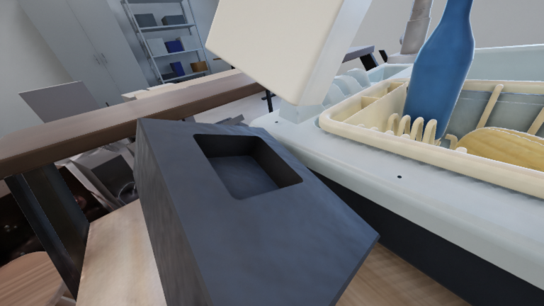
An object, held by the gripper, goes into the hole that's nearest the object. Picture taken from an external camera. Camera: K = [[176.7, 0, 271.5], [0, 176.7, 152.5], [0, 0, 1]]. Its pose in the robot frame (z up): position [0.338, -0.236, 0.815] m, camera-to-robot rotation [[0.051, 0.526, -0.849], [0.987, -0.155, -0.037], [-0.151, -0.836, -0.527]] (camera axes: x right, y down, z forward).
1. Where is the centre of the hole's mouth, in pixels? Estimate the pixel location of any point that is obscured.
x=250, y=158
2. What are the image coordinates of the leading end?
x=271, y=81
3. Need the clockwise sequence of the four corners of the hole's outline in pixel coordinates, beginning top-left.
x=190, y=133, x=259, y=136, x=305, y=181, x=234, y=201
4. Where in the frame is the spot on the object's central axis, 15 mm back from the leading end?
x=290, y=38
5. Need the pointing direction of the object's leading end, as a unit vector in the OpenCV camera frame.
[-0.42, 0.78, 0.46]
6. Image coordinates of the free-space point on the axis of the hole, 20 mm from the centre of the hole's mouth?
x=267, y=120
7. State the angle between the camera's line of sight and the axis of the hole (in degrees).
59
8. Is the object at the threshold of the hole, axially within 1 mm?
no
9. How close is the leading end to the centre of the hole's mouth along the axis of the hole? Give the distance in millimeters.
34.2 mm
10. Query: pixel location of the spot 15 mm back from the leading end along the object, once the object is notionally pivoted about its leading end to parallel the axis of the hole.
x=289, y=38
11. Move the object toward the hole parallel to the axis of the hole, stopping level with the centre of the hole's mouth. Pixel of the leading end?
x=241, y=154
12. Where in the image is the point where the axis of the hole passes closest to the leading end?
x=282, y=87
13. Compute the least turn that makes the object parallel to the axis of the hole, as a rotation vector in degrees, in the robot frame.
[1, -1, 1]
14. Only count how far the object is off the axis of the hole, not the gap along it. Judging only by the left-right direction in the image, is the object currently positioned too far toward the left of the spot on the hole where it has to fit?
Yes
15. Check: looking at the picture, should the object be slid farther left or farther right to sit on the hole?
Farther right
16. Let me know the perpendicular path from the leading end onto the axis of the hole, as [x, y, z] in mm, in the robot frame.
[0.6, 3.9, -2.5]
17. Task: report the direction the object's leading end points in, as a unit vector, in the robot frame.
[0.00, -0.56, -0.83]
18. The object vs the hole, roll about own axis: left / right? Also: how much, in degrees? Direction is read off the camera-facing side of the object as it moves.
20° right
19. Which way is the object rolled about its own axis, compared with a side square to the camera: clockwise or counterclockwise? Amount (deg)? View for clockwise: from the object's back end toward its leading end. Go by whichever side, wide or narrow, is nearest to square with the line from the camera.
26° clockwise
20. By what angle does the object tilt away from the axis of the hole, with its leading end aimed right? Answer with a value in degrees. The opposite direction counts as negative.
-1
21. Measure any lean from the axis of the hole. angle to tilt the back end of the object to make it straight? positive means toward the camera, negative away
-2°
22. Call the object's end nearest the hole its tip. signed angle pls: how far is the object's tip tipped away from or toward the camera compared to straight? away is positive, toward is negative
+2°
